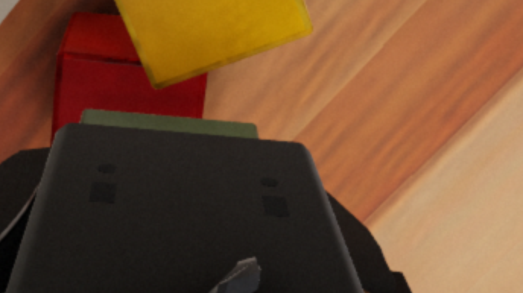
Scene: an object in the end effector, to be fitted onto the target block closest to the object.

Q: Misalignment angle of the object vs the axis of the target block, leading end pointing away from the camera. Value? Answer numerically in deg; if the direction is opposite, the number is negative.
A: -0.2

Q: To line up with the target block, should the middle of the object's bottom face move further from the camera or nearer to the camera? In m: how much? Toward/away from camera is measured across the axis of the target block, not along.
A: 0.0028 m further

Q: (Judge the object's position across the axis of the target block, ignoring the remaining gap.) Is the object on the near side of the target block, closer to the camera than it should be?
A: Yes

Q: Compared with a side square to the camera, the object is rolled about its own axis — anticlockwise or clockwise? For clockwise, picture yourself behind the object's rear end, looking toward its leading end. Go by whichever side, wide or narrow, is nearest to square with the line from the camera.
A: Clockwise

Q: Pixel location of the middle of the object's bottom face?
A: (163, 193)

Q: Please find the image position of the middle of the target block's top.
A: (126, 128)

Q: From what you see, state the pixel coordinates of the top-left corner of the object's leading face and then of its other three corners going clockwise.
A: (82, 106), (258, 122), (238, 274), (71, 261)

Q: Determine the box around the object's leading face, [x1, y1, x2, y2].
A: [71, 106, 258, 274]

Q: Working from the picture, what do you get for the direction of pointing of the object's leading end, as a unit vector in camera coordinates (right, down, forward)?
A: [-0.04, -0.33, 0.94]

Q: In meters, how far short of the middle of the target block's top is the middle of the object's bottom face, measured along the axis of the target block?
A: 0.0334 m

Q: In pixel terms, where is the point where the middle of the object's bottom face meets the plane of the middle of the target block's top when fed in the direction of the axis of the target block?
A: (167, 119)
